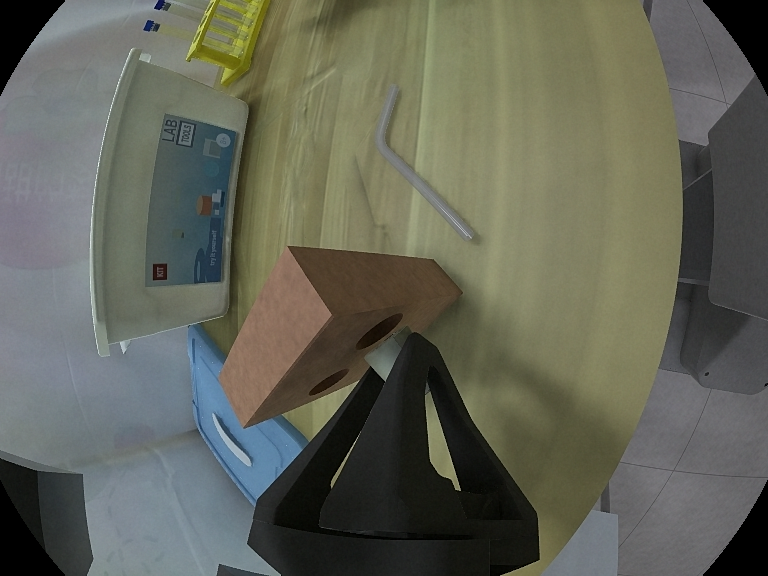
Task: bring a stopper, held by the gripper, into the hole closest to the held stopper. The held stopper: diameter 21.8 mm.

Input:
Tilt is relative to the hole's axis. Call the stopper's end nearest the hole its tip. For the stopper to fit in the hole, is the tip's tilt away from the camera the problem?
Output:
No
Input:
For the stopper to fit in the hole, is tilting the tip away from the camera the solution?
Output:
Yes
